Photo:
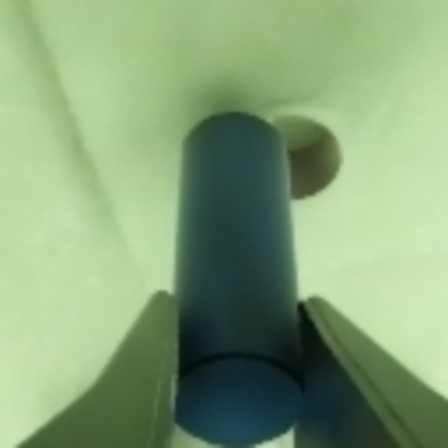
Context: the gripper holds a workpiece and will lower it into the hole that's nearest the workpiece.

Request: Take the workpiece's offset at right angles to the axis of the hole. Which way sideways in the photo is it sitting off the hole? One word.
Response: left
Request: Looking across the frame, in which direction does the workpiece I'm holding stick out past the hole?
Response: To the left.
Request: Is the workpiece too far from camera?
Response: No
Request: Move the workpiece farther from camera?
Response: Yes
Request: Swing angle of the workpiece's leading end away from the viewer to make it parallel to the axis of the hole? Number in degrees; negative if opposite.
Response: -3
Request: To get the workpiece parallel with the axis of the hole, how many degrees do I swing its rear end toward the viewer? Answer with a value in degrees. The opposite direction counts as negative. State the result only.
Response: -3
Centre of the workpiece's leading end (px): x=234, y=155
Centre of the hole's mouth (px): x=288, y=160
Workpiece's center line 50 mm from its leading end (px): x=237, y=404
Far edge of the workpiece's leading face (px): x=236, y=198
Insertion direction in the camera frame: [-0.05, -0.71, 0.70]
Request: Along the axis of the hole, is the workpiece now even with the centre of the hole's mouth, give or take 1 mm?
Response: No
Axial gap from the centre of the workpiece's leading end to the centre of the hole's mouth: 6.2 mm
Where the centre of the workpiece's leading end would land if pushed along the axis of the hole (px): x=233, y=131
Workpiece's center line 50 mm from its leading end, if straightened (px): x=239, y=419
